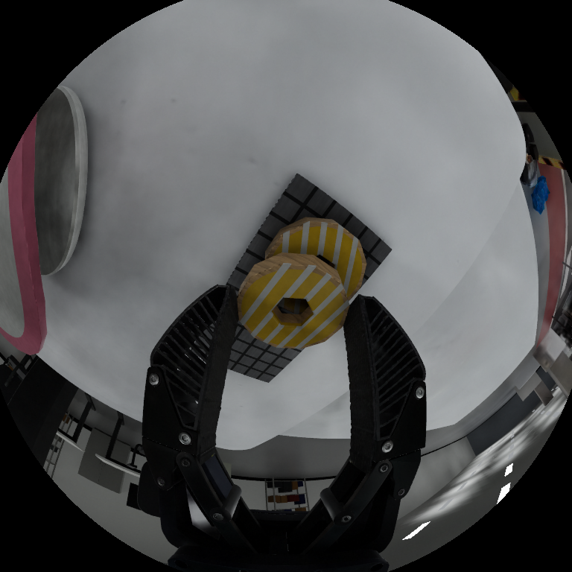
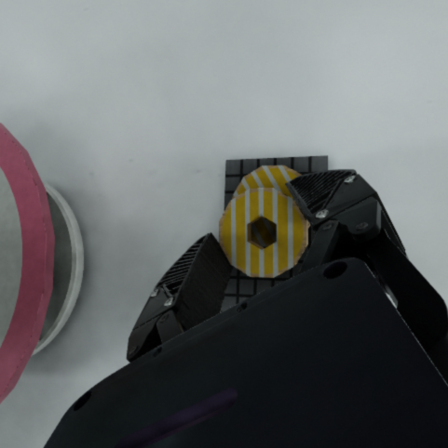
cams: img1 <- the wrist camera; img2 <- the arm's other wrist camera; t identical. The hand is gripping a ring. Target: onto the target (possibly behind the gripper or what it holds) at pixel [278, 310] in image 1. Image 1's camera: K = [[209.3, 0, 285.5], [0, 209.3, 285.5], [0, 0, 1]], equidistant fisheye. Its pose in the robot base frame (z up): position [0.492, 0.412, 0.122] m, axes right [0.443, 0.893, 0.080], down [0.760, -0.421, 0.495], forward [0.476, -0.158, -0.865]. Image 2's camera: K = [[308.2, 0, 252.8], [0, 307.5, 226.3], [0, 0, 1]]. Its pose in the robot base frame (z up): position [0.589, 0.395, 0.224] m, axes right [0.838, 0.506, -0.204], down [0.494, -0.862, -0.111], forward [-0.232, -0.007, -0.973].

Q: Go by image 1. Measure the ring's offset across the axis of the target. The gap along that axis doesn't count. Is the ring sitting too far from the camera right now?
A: No
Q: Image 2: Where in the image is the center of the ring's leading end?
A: (265, 232)
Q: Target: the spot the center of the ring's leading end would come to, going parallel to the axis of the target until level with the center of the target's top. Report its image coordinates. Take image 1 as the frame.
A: (290, 286)
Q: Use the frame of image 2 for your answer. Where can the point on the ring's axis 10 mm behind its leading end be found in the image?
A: (261, 232)
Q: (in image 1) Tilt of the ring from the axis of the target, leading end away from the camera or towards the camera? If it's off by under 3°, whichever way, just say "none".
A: towards
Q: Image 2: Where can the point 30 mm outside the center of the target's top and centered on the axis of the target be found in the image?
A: (266, 260)
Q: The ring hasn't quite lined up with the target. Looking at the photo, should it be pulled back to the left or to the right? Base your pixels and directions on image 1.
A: It should be pulled back to the left.
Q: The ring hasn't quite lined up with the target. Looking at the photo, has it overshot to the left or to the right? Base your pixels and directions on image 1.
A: It has overshot to the right.
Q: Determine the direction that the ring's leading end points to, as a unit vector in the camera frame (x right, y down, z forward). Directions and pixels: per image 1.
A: [0.03, -0.57, 0.82]
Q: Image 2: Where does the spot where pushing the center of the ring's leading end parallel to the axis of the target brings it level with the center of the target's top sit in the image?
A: (268, 234)
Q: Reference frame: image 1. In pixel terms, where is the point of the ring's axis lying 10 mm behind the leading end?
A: (292, 312)
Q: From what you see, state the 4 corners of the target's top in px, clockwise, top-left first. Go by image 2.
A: (225, 159), (328, 155), (328, 378), (217, 367)
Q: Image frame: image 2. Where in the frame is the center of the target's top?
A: (273, 260)
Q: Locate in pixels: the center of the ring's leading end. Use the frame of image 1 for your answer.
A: (292, 299)
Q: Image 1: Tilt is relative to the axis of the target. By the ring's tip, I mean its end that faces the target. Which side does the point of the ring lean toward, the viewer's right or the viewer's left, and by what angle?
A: The viewer's right, 6.6°
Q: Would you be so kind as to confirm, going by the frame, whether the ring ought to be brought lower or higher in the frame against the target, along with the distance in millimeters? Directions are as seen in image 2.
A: Lower, 18.2 mm
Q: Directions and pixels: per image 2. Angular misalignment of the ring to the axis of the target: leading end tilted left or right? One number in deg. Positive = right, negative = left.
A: 2.4
